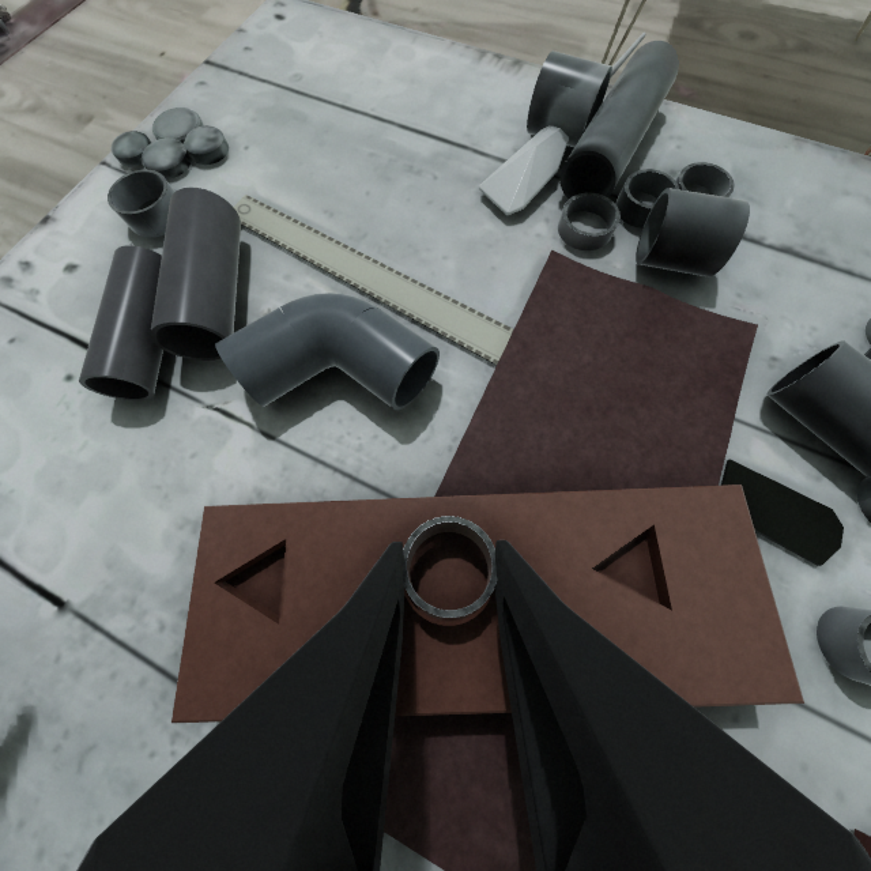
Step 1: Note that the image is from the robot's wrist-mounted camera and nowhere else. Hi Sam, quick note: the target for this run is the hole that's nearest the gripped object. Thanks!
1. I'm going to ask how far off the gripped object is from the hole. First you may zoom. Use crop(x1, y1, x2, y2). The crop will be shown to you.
crop(310, 480, 510, 680)
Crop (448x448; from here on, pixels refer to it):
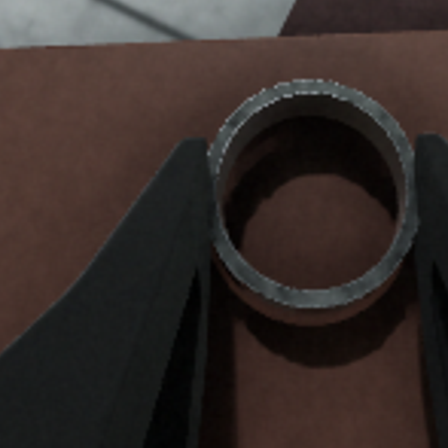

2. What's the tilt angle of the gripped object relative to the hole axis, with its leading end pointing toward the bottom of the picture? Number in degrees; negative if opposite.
11

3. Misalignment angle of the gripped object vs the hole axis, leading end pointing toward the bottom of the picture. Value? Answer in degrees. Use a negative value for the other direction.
11

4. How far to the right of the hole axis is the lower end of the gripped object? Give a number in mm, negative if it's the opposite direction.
0.3

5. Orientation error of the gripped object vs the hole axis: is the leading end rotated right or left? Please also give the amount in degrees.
0 degrees

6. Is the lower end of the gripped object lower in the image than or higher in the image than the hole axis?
higher

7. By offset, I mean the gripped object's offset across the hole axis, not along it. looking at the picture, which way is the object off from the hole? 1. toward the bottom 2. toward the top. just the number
2
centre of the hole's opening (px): [308, 209]
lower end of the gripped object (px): [310, 202]
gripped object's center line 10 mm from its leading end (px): [311, 188]
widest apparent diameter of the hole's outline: 224 px
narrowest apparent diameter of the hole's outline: 209 px
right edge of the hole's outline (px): [413, 209]
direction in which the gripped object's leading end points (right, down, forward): [0.02, 0.49, 0.87]
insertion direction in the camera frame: [0.03, 0.31, 0.95]
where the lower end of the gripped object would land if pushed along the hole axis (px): [310, 202]
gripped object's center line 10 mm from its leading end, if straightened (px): [311, 204]
